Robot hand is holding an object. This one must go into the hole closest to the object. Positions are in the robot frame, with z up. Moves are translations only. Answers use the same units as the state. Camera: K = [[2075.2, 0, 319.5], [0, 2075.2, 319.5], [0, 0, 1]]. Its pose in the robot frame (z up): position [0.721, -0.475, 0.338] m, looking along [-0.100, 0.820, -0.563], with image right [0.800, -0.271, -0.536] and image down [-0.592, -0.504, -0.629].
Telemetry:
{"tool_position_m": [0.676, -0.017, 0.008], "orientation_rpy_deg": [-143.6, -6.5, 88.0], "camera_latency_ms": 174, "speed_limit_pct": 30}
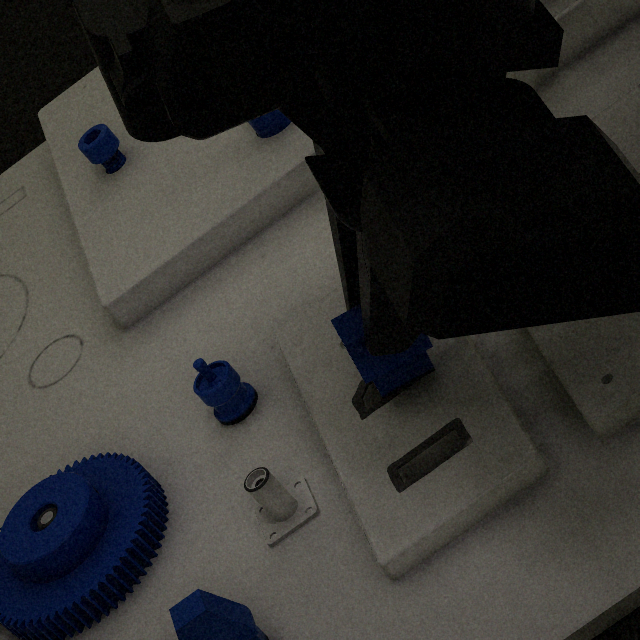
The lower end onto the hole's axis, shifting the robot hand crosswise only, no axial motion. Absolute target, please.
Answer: [0.671, -0.010, 0.008]
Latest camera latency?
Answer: 174 ms
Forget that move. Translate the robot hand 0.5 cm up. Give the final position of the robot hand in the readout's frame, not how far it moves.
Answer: [0.676, -0.017, 0.013]
